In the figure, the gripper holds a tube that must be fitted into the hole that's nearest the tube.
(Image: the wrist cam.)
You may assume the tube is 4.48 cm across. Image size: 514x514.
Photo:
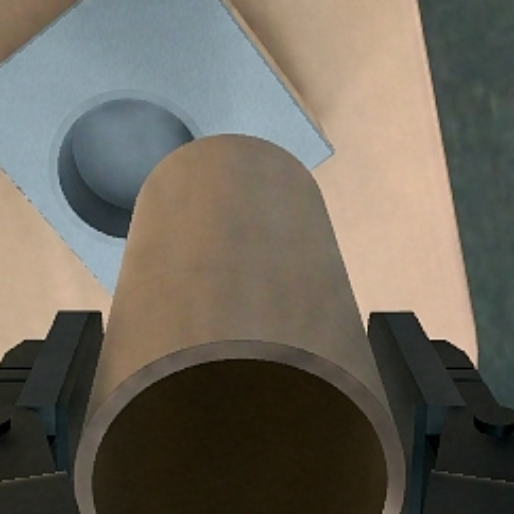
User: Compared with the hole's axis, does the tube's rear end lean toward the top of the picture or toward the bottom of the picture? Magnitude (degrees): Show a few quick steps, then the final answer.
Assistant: Leading end at [230, 227]
50 mm back along its center line: [234, 326]
If it were straight, that would be at [234, 311]
The difference has a component of 16.0 px toward the bottom of the picture
At about 5.11 px/mm, that's 16.0 / 5.11 = 3.1 mm
Its rear end leans asin(3.1 / 50) = 4° that way, so its leading end points toward the top of the picture
Final answer: down, 4 degrees
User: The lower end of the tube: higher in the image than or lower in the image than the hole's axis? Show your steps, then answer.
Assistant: Leading end at [230, 227], hole at [130, 170]
Gap along the axis ≈ 89.9 mm
Pushed straight in, it lands at [226, 143]
Its miss has a component of 26.5 px toward the top of the picture
Scale that way ≈ 3.05 px/mm
Offset = 26.5 / 3.05 = 8.7 mm
Final answer: higher
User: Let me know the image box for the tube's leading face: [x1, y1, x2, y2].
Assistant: [132, 133, 326, 315]
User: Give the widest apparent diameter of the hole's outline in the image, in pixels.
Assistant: 146 px
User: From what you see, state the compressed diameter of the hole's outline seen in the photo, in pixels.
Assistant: 139 px
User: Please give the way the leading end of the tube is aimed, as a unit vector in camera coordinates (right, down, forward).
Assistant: [-0.02, -0.37, 0.93]
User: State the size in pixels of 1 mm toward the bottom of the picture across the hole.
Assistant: 3.0
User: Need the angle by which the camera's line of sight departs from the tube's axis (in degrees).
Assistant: 21 degrees
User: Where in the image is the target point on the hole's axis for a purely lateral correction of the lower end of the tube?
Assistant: [97, 264]
